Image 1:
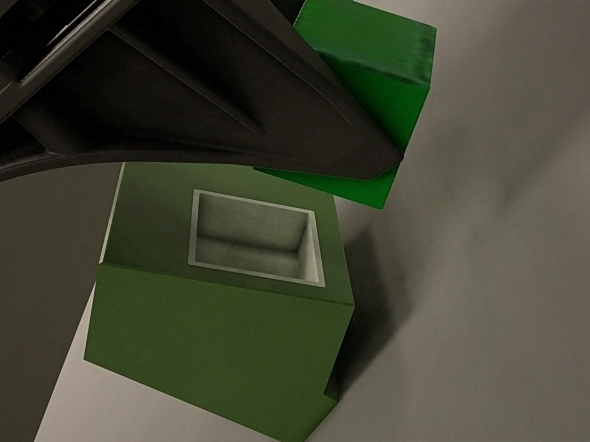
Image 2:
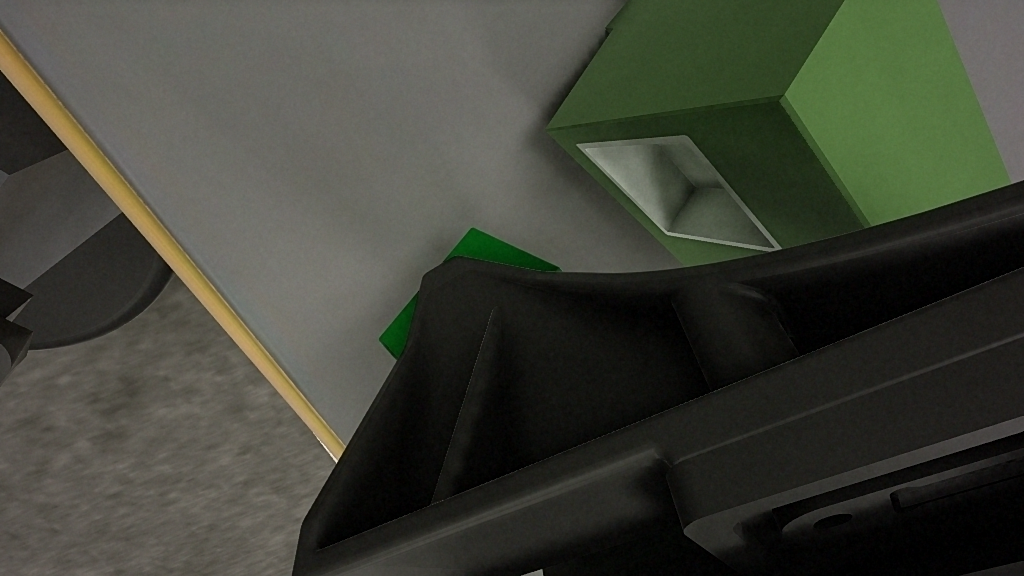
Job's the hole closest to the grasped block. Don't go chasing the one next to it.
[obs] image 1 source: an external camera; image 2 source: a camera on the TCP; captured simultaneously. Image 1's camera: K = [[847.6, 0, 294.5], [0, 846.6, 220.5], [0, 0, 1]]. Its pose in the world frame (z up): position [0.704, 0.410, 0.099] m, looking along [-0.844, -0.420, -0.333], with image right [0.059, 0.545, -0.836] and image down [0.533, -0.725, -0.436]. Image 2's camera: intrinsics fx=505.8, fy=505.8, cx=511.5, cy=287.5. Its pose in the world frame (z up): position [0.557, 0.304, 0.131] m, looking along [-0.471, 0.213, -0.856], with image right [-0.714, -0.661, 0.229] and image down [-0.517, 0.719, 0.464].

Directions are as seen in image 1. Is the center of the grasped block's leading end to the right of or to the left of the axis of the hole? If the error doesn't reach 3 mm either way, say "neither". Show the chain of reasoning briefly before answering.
Leading end at [327, 154], hole at [256, 235]
Gap along the axis ≈ 37.0 mm
Pushed straight in, it lands at [295, 257]
Its miss has a component of 44.2 px to the right
Scale that way ≈ 3.17 px/mm
Offset = 44.2 / 3.17 = 13.9 mm
Answer: right
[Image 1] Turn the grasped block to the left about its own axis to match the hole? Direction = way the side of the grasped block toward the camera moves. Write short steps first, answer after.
Across its leading end, its midline runs from [265, 135] to [388, 174]
Matched to the hole, that would run from [264, 142] to [388, 166]
So it's rolled about 13° to the left
Answer: no
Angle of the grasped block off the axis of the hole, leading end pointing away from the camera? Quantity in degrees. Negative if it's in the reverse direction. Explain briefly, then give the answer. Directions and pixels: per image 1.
Leading end at [327, 154]
30 mm back along its center line: [356, 64]
If it were straight, that would be at [356, 59]
The difference has a component of 3.9 px nearer to the camera
At about 1.23 px/mm, that's 3.9 / 1.23 = 3.2 mm
Its rear end leans asin(3.2 / 30) = 6° that way, so its leading end points further from the camera
Answer: 6
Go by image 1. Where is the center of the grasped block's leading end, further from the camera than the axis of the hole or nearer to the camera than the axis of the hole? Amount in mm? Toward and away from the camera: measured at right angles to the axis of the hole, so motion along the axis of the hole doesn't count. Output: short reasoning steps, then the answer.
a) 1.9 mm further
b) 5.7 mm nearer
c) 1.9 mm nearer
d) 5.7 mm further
Image 1: leading end at [327, 154], hole at [256, 235]
Image 2: leading end at [550, 287], hole at [674, 195]
Let g be the gap along the axis, d the offset away from image 1's camera, and s the offset to the right in image 1
s ≈ 13.9 mm
In image 1 it looks 28.1 mm out along the axis: 0.85 g + 0.53 d - 0.02 s = 28.1
In image 2 it looks -14.3 mm across the axis (right is positive): 0.66 d - 0.76 s = -14.3
Solving: g = 36.9 mm, d = -5.7 mm
Answer: b
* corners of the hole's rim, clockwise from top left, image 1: [199, 192], [309, 213], [318, 282], [194, 261]
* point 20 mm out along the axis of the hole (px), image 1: [270, 182]
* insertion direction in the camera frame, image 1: [-0.25, 0.83, 0.50]
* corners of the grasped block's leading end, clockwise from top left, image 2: [471, 225], [559, 266], [631, 351], [544, 302]
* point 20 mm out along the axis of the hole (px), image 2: [633, 259]
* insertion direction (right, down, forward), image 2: [0.55, -0.83, 0.07]
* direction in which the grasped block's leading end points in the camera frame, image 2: [0.62, -0.77, 0.13]
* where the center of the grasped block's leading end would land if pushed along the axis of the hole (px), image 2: [624, 175]
